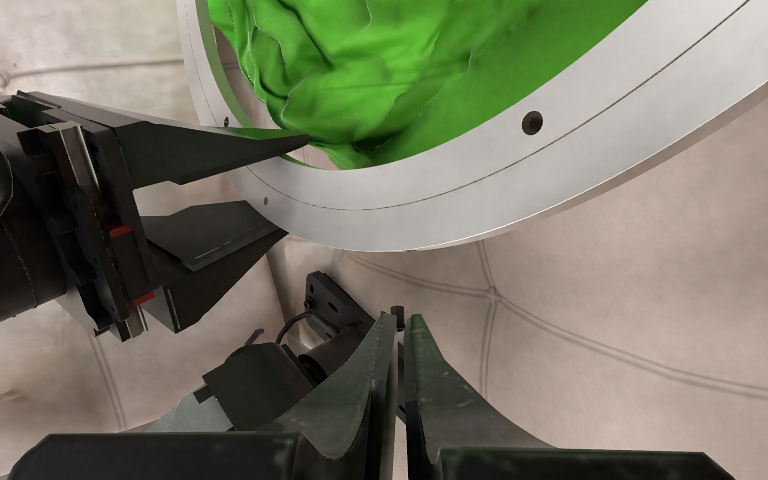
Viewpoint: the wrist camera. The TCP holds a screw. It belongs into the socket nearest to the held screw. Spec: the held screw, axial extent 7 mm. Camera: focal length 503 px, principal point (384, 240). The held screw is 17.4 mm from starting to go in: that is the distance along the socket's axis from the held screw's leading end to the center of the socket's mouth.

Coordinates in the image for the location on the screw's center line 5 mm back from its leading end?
(397, 323)
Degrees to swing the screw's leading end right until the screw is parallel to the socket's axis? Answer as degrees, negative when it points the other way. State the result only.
1
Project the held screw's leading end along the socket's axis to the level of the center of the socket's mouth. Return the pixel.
(394, 251)
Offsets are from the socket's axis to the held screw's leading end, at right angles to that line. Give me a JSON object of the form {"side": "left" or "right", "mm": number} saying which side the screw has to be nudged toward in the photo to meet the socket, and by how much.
{"side": "right", "mm": 5}
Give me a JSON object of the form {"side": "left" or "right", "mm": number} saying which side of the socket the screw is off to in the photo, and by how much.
{"side": "left", "mm": 5}
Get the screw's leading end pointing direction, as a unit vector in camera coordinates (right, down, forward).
[-0.03, -0.89, 0.46]
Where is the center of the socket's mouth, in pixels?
(410, 250)
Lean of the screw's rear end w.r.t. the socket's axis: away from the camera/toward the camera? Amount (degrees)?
toward, 23 deg
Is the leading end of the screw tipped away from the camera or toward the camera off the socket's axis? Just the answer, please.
away
